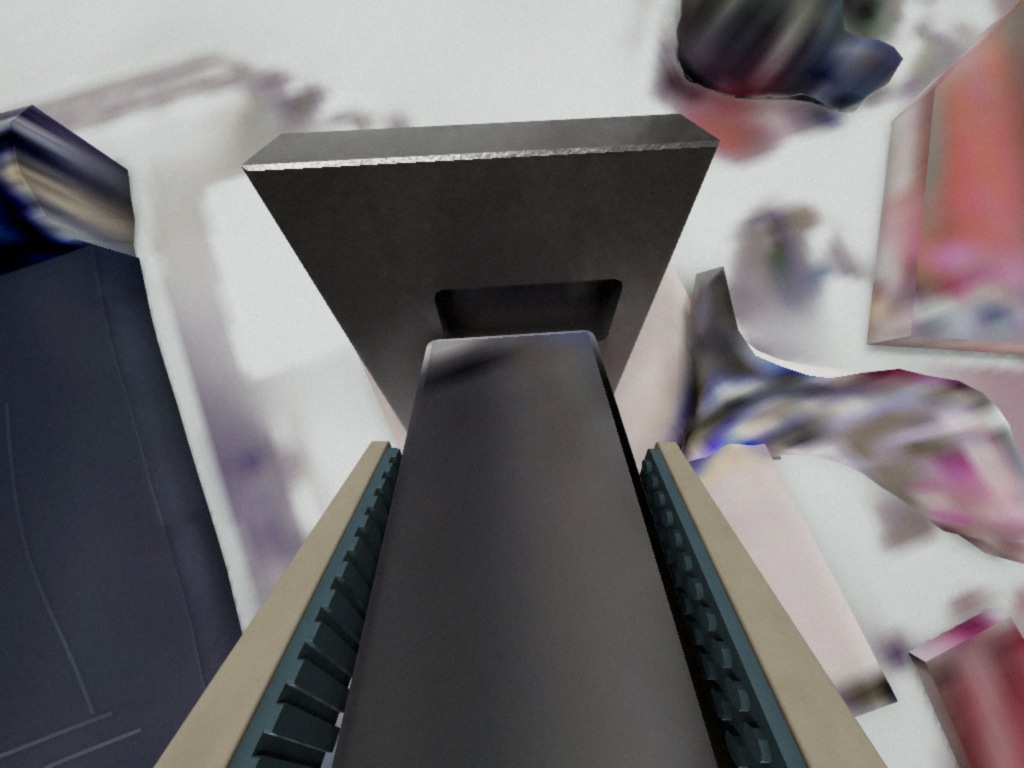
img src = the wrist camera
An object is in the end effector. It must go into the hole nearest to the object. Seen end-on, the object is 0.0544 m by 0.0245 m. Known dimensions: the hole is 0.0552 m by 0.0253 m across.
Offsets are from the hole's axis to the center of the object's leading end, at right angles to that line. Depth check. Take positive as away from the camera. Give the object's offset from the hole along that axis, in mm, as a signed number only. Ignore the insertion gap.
+14

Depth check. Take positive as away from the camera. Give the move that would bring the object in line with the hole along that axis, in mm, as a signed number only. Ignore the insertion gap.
-14

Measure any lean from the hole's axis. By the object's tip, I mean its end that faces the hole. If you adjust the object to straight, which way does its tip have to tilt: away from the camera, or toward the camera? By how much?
Toward the camera, 4 degrees

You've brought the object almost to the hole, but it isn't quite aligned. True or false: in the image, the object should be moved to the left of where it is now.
False

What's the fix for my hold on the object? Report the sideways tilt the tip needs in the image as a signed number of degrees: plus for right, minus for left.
-2°

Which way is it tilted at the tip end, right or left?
right

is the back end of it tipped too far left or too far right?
left

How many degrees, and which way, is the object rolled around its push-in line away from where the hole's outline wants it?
2° counterclockwise.
